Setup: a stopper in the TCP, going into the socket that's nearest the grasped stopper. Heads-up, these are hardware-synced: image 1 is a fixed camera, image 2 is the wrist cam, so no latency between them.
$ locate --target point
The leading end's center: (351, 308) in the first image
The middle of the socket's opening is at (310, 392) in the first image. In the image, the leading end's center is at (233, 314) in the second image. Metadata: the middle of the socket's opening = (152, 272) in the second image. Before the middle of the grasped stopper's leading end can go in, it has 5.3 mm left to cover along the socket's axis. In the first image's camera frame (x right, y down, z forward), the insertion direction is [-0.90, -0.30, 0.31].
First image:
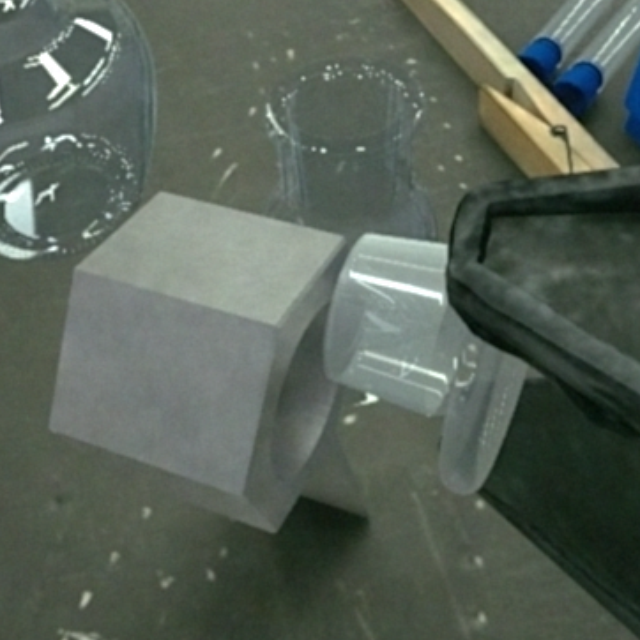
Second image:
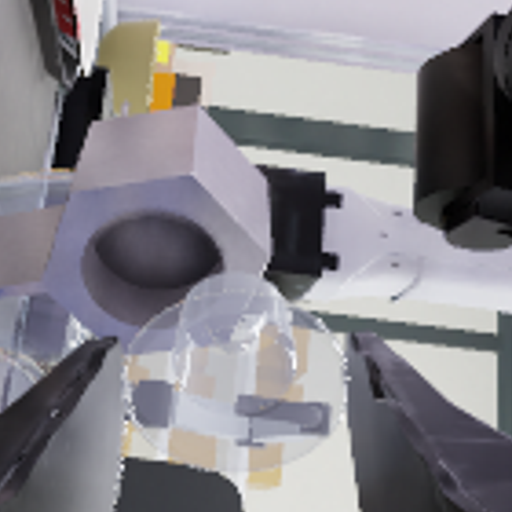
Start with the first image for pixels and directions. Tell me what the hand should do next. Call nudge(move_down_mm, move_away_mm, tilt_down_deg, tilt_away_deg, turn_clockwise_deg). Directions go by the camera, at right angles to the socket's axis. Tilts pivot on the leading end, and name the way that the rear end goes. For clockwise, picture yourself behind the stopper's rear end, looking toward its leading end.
nudge(12.9, 10.6, 1, 0, 0)
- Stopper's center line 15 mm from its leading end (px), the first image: (461, 336)
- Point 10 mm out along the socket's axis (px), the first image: (374, 412)
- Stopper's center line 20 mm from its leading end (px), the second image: (234, 386)
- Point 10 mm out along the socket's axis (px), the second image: (148, 302)
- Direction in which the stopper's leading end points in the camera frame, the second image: [0.04, -0.55, 0.83]
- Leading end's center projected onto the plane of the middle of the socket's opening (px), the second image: (233, 298)
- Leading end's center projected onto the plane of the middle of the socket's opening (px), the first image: (315, 298)
